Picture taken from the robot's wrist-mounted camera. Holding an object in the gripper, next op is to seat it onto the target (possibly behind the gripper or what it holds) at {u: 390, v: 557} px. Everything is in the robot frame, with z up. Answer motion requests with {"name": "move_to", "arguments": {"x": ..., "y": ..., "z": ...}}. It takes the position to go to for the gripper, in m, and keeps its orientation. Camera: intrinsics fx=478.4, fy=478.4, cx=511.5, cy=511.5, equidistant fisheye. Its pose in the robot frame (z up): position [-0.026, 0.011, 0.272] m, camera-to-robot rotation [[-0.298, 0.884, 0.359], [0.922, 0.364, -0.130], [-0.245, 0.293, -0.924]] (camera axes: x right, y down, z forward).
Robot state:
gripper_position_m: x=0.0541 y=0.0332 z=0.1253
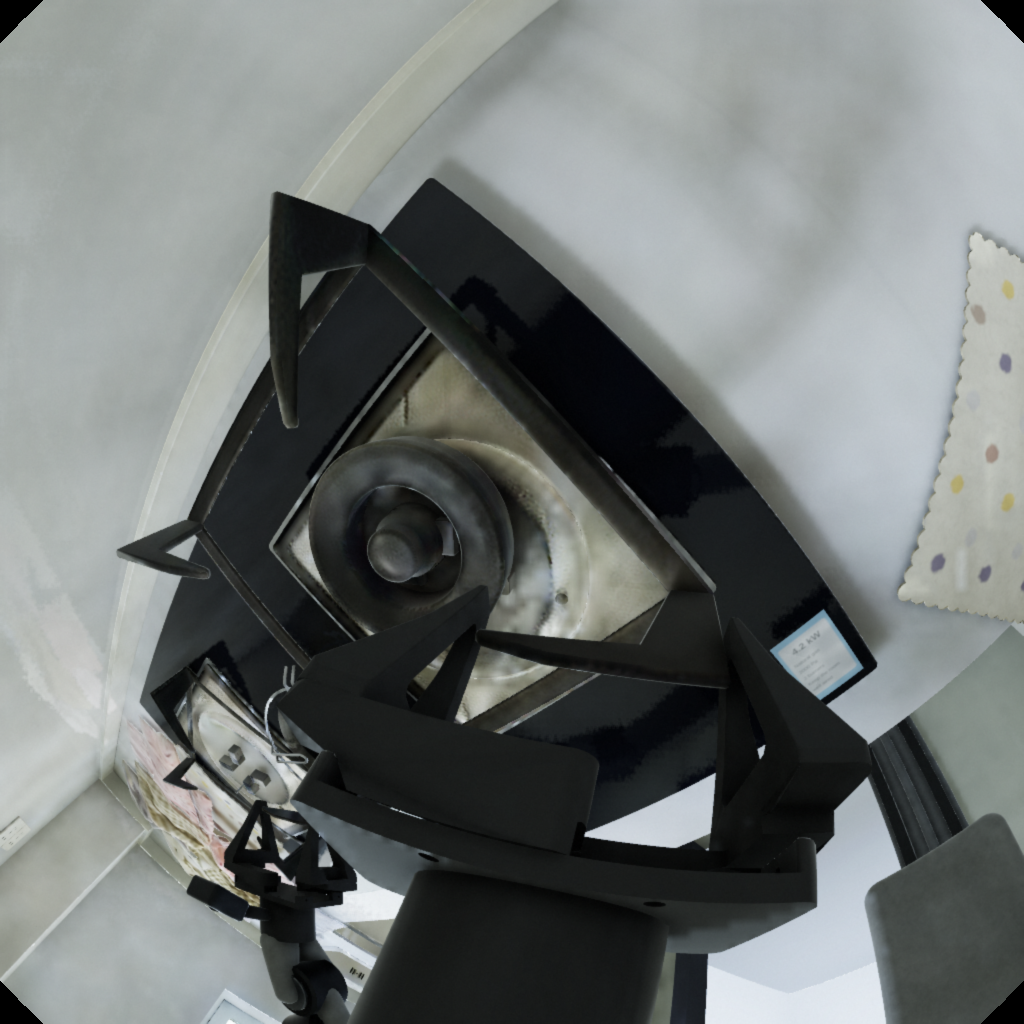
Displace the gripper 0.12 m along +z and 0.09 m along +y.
{"name": "move_to", "arguments": {"x": 0.0541, "y": 0.1232, "z": 0.2453}}
